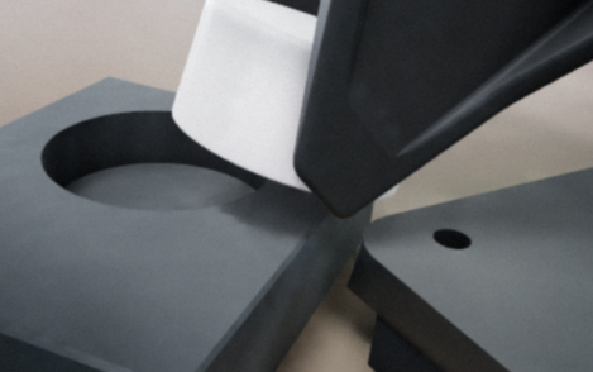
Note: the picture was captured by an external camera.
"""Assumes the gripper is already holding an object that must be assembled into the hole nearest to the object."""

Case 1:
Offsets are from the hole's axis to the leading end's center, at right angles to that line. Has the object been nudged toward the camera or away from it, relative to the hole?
Toward it

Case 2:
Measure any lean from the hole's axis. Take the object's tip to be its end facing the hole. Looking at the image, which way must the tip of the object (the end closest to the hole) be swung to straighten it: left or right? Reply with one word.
right

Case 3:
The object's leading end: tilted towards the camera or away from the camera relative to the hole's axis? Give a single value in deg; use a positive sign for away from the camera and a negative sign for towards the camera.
-7.2

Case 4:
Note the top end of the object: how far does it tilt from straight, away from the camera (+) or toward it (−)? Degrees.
7.2°

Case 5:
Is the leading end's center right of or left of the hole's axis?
right

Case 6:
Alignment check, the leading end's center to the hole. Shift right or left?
left
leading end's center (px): (286, 147)
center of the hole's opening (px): (162, 154)
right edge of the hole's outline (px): (276, 160)
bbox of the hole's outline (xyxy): [41, 110, 276, 210]
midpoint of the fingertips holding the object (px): (277, 144)
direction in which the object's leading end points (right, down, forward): [-0.33, 0.88, 0.35]
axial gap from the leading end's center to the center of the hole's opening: 7.8 mm
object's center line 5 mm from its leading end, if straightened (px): (288, 119)
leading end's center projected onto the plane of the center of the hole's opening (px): (282, 189)
